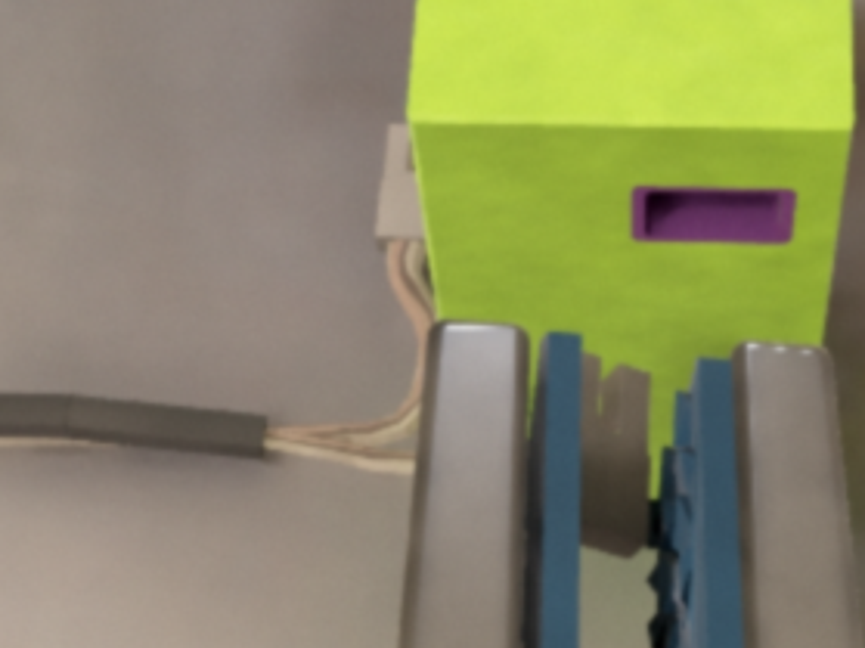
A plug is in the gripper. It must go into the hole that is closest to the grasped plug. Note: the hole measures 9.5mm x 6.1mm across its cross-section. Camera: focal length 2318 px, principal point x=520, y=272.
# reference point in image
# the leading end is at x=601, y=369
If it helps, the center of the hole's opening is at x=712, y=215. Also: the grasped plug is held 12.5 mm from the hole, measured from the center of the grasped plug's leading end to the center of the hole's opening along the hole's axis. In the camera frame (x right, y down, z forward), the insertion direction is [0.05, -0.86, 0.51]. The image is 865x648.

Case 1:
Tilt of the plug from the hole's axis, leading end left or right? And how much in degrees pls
right, 0.2°
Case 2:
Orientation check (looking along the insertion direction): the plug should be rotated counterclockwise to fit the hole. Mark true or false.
True
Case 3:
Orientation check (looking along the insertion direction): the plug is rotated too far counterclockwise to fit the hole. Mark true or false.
False
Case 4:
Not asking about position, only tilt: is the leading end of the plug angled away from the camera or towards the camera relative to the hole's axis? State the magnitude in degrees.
away, 4.8°
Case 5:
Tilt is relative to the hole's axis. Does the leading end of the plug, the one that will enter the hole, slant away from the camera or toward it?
away
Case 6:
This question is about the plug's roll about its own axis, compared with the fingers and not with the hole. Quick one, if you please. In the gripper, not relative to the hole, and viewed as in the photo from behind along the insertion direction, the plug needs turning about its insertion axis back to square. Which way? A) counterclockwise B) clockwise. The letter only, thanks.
A
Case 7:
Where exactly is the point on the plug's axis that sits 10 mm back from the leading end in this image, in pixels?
x=595, y=496
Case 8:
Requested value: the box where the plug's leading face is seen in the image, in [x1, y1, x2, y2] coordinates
[550, 345, 652, 392]
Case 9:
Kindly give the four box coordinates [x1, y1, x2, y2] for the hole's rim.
[644, 191, 782, 239]
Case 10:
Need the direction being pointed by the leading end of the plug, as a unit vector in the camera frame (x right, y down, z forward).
[0.06, -0.82, 0.58]
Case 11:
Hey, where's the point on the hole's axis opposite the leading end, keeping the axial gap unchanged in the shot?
x=710, y=371
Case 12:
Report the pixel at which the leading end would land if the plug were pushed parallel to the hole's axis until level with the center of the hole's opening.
x=607, y=213
